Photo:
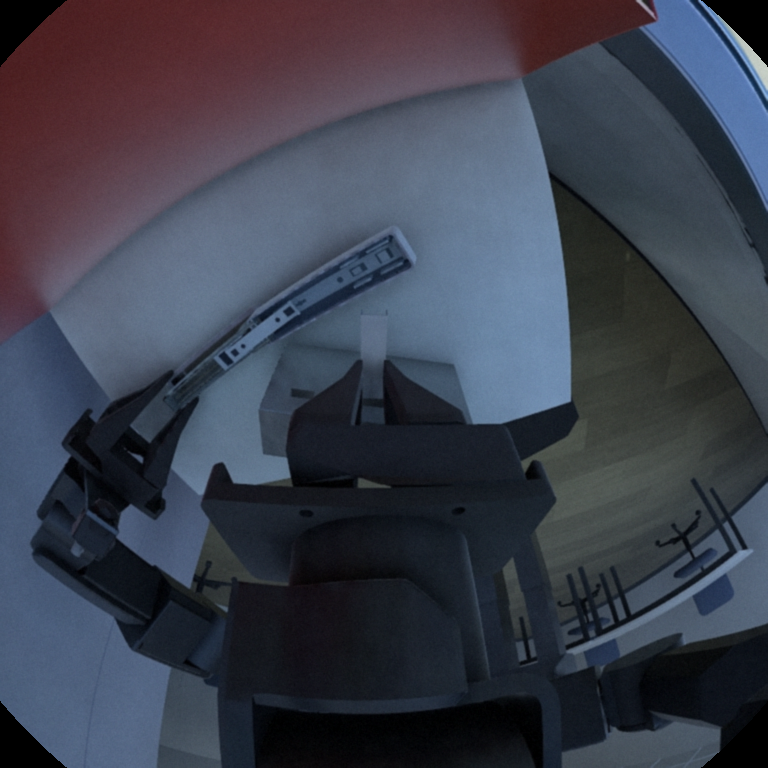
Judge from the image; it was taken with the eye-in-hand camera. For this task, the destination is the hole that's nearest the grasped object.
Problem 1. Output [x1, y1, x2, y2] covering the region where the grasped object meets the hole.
[320, 300, 430, 410]
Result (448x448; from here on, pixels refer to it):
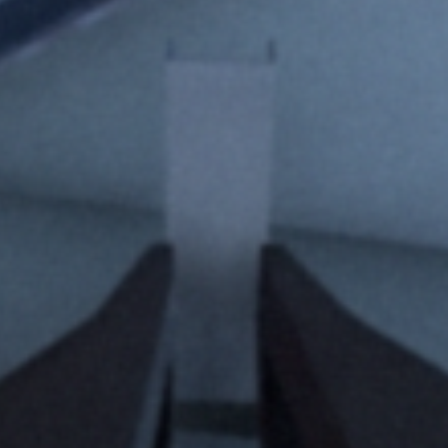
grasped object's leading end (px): (213, 386)
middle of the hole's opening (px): (210, 416)
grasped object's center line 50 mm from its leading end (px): (220, 58)
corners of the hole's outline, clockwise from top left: (162, 394), (259, 405), (260, 439), (160, 427)
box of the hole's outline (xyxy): [160, 394, 260, 439]
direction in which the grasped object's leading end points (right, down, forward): [-0.04, 0.80, 0.59]
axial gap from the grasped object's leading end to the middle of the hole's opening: 3.9 mm
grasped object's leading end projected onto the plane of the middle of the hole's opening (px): (209, 408)

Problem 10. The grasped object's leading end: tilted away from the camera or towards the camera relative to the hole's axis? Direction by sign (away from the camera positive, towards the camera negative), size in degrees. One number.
+1

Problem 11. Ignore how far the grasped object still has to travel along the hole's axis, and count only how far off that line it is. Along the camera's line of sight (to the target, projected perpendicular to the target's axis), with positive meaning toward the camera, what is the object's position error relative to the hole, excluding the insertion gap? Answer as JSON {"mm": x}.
{"mm": -1.8}

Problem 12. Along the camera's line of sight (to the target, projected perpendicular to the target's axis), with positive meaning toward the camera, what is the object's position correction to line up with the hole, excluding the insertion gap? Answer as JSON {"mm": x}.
{"mm": 1.8}
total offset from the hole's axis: 1.8 mm
